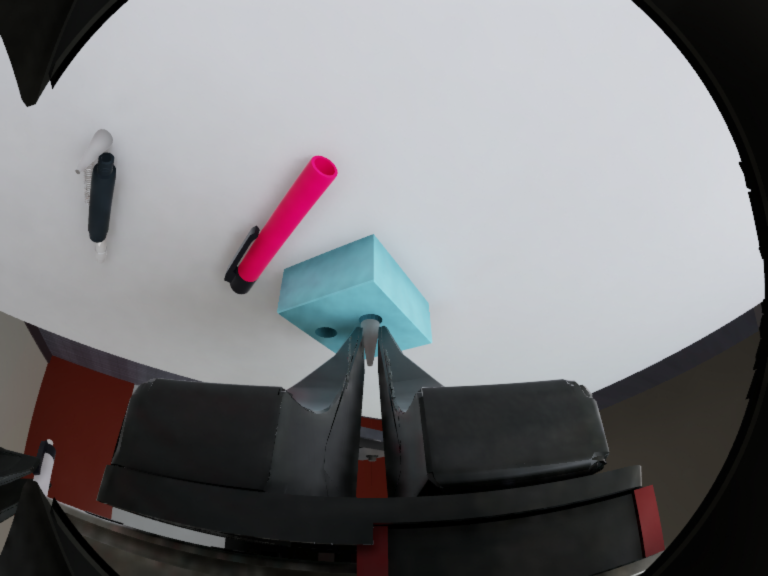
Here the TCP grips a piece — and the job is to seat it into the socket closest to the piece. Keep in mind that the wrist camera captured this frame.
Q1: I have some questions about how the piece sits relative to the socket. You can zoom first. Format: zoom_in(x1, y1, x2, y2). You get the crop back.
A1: zoom_in(330, 290, 430, 390)
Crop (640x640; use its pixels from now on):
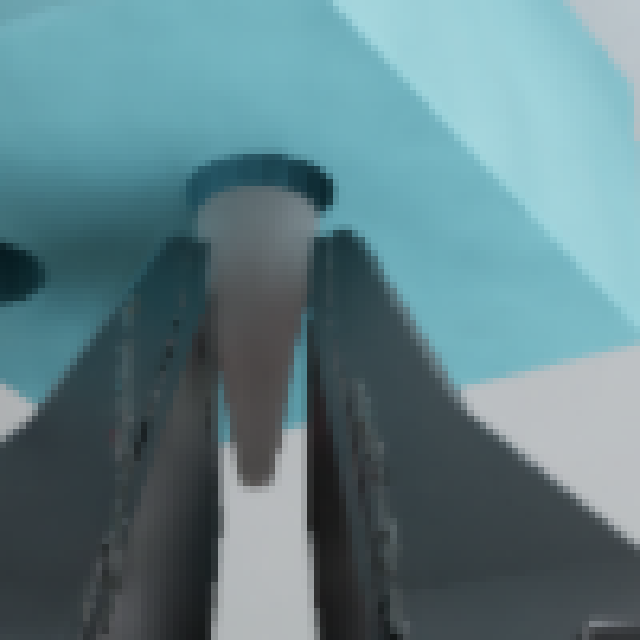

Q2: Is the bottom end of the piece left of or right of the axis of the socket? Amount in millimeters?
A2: 0 mm

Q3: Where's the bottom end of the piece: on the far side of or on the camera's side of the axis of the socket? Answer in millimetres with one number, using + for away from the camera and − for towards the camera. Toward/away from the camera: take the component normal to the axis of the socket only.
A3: 0
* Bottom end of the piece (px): (257, 217)
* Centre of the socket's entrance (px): (259, 192)
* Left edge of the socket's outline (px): (183, 192)
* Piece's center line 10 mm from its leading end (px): (257, 353)
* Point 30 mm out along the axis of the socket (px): (261, 629)
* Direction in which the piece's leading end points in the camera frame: [-0.02, -0.79, 0.62]
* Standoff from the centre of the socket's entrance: 2 mm
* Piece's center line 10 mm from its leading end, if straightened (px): (257, 356)
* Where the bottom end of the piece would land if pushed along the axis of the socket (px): (257, 193)
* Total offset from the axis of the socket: 0 mm
